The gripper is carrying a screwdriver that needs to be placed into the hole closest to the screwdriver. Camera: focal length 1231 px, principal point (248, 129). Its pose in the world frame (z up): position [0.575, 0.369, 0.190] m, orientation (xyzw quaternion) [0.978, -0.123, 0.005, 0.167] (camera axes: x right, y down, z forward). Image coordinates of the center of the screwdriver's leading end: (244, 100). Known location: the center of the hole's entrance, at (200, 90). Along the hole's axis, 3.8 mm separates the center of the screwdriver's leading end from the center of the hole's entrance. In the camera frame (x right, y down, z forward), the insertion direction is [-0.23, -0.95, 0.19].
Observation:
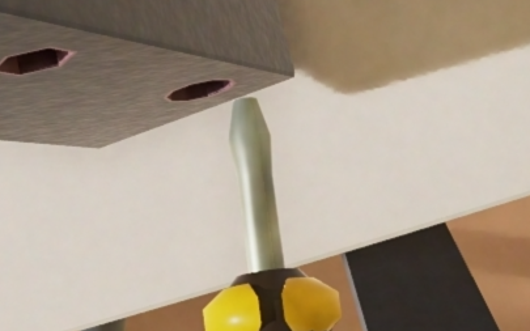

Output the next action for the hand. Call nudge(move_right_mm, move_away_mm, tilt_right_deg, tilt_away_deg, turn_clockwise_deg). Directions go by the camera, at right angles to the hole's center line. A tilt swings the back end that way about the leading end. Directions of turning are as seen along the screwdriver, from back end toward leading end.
nudge(-5.3, 5.0, 6, 2, 0)
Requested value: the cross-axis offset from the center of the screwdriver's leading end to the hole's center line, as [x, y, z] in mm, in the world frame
[-5.6, -2.4, -4.1]
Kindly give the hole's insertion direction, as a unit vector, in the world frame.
[0.00, 0.86, -0.50]
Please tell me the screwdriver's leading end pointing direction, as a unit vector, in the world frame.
[0.10, 0.84, -0.53]
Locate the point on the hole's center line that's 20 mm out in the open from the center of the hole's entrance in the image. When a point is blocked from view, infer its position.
(235, 237)
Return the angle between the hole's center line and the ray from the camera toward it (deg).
77°
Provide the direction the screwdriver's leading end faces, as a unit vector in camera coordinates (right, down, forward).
[-0.13, -0.97, 0.22]
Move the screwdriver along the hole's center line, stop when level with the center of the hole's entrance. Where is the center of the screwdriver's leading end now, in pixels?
(238, 72)
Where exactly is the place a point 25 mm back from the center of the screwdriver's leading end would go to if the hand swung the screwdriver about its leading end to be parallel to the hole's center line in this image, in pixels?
(291, 292)
